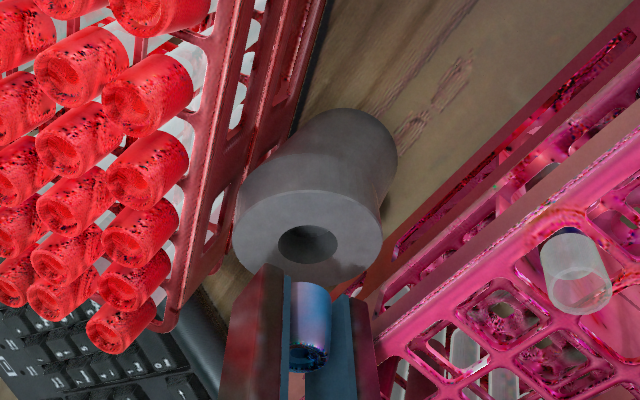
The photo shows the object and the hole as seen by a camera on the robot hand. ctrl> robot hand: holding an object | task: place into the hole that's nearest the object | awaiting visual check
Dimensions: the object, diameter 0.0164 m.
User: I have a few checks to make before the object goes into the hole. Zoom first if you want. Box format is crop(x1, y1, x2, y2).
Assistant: crop(220, 170, 410, 360)
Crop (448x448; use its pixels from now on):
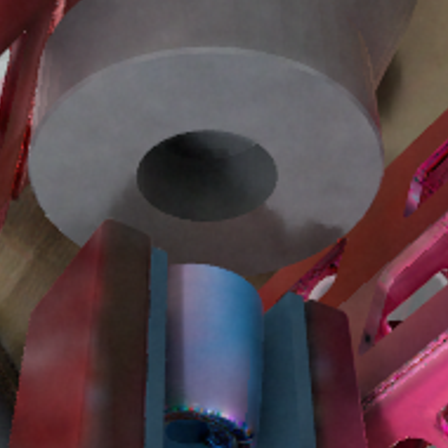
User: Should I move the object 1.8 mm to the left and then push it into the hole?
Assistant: No. That move goes the wrong way. Swing the object's tail end 3° away from the viewer, pivoting on its leading end. Move the object 1.8 mm to the right. Then guide it straight in.
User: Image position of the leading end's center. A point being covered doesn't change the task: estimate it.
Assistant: (193, 305)
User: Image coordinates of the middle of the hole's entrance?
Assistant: (207, 177)
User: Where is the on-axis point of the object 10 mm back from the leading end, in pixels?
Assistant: (190, 378)
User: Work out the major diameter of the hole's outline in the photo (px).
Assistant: 141
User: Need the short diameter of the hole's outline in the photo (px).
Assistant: 90
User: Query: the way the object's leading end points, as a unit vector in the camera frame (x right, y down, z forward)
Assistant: [0.01, -0.68, 0.74]
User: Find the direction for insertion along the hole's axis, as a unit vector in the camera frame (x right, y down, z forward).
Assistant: [-0.03, -0.71, 0.71]
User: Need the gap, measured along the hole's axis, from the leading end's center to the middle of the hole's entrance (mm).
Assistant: 19.5
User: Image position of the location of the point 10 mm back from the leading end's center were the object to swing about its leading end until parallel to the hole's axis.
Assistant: (193, 380)
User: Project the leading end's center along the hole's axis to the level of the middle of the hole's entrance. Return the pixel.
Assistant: (193, 178)
